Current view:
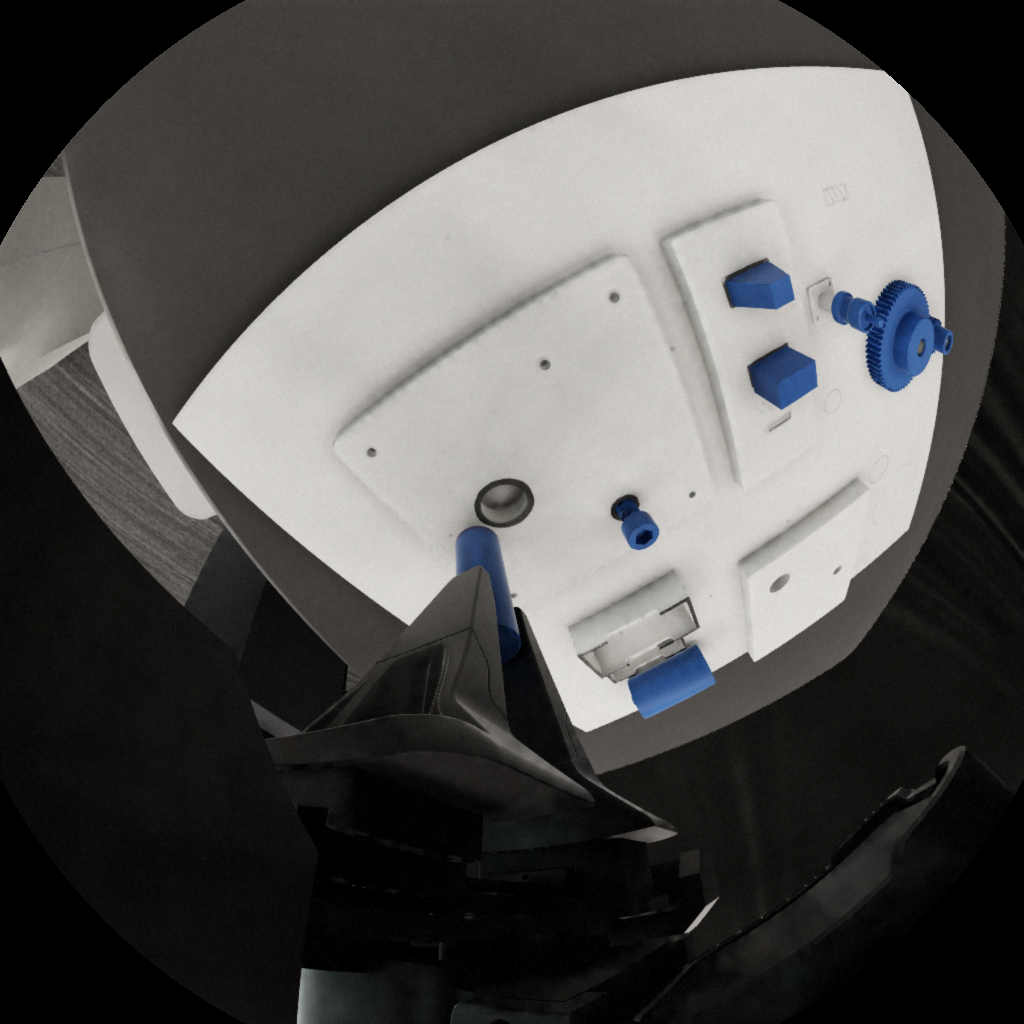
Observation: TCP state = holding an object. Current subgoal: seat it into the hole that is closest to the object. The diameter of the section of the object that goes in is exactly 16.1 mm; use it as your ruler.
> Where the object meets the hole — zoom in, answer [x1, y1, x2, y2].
[400, 450, 570, 620]
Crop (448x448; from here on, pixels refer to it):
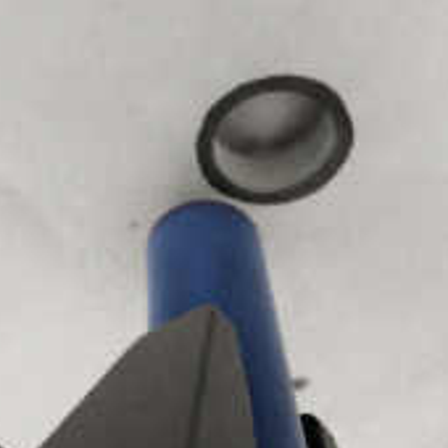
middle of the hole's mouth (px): x=275, y=144
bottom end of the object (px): x=203, y=248
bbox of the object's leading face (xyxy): [145, 197, 262, 297]
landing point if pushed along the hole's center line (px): x=197, y=209
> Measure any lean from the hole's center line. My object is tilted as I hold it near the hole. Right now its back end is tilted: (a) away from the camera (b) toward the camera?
b
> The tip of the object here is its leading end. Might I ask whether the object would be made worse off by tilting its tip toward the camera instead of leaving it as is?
No
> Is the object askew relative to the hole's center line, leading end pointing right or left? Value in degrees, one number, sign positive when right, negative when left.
0
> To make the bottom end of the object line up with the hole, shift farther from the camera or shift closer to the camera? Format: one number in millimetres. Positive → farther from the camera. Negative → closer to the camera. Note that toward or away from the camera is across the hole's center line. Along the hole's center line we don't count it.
-8.8
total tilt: 9 degrees
